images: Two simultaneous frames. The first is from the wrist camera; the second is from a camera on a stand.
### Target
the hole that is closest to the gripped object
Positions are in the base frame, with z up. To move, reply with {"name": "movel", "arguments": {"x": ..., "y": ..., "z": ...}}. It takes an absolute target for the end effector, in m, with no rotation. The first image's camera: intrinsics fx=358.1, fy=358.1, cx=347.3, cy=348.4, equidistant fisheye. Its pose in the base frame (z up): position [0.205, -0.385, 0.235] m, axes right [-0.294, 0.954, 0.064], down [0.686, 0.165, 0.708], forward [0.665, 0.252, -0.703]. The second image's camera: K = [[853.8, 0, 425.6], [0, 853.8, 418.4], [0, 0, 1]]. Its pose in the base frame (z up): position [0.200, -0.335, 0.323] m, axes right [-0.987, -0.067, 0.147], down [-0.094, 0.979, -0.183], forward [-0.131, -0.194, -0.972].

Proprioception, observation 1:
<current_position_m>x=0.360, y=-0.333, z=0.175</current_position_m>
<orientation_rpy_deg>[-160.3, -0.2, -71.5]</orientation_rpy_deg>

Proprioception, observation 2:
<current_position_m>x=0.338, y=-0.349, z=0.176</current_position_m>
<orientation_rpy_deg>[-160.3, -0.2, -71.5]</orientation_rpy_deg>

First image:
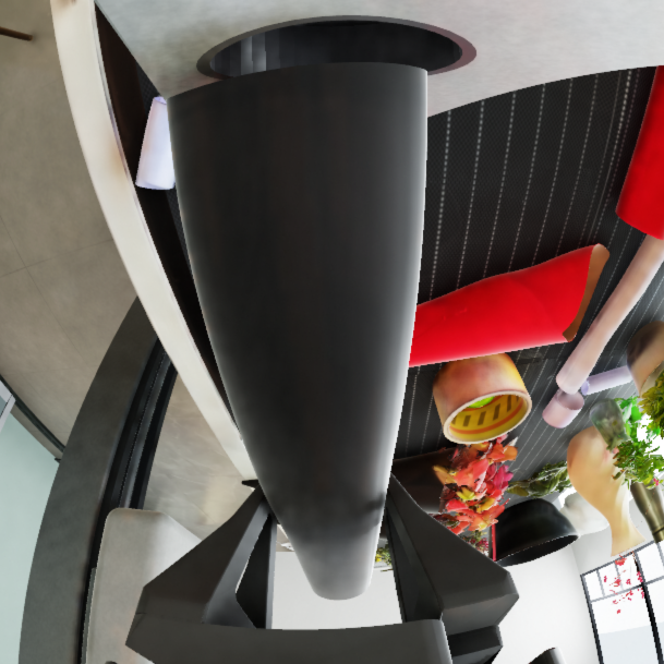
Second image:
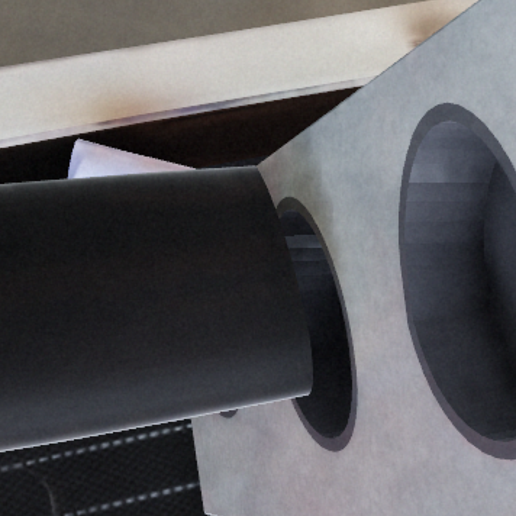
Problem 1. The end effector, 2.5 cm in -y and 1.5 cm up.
{"name": "movel", "arguments": {"x": 0.338, "y": -0.374, "z": 0.191}}

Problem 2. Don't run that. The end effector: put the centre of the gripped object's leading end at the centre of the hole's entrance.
{"name": "movel", "arguments": {"x": 0.333, "y": -0.343, "z": 0.170}}
